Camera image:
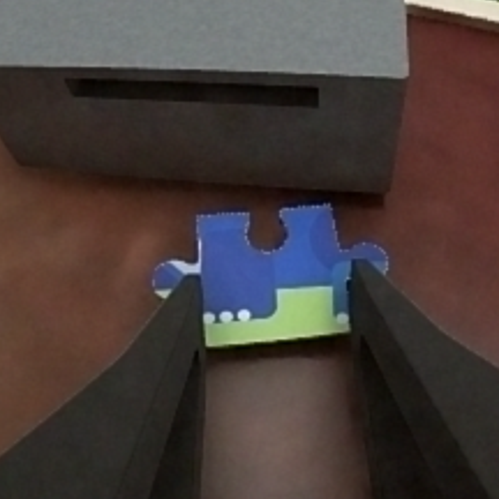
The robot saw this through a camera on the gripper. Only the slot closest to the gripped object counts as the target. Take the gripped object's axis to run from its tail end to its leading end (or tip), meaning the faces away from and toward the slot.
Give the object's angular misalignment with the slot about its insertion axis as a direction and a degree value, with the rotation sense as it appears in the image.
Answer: clockwise 7 deg

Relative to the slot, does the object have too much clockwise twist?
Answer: Yes.

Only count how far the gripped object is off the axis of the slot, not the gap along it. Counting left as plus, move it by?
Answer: 21.2 mm

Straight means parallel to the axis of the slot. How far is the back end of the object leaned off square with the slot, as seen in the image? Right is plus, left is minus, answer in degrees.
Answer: 14°

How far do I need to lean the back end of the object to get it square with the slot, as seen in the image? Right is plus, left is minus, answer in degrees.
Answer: -14°

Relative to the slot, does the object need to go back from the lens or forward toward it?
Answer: Forward toward the lens, 21.7 mm.

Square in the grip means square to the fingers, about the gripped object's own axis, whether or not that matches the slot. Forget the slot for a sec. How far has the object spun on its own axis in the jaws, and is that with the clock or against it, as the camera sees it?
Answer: 2 degrees with the clock
